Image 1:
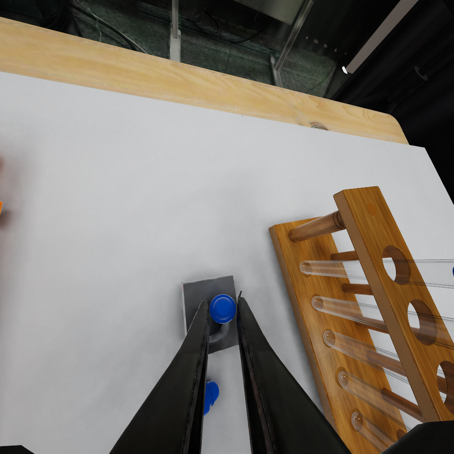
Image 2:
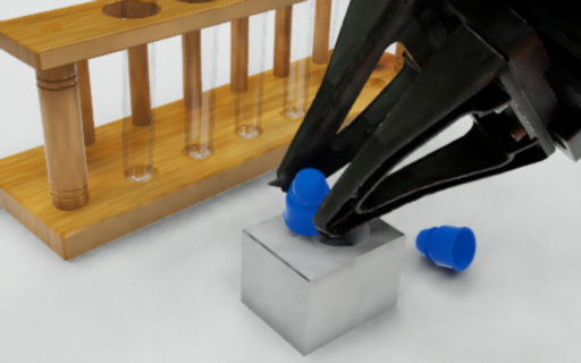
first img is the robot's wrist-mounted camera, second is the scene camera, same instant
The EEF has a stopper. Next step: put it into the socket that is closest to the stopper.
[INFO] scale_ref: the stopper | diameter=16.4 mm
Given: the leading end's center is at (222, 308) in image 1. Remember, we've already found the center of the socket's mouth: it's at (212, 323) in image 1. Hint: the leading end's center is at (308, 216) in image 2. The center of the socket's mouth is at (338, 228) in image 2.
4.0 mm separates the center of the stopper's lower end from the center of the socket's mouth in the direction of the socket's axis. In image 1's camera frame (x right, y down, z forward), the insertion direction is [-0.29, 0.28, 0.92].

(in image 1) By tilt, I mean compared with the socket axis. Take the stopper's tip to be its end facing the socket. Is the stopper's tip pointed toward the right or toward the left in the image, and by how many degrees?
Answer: Toward the right, 14°
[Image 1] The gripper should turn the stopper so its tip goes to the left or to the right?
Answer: So the tip goes to the left.
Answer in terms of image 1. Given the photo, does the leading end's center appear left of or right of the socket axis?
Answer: right
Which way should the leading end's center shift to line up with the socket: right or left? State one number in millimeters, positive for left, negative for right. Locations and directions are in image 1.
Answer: +5.5
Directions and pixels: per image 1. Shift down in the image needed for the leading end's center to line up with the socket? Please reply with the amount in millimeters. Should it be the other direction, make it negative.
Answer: +8.6
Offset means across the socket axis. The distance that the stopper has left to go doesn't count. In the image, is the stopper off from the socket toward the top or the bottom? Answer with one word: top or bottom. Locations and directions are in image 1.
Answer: top
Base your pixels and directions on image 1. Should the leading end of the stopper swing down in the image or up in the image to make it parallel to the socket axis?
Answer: up
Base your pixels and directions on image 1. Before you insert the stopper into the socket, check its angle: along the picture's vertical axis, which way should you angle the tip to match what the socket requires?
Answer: Up
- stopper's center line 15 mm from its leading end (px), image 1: (223, 308)
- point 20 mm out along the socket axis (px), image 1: (220, 332)
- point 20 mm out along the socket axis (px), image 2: (342, 176)
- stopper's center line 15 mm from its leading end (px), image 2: (309, 186)
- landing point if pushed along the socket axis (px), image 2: (307, 226)
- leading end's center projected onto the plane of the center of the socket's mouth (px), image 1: (221, 307)
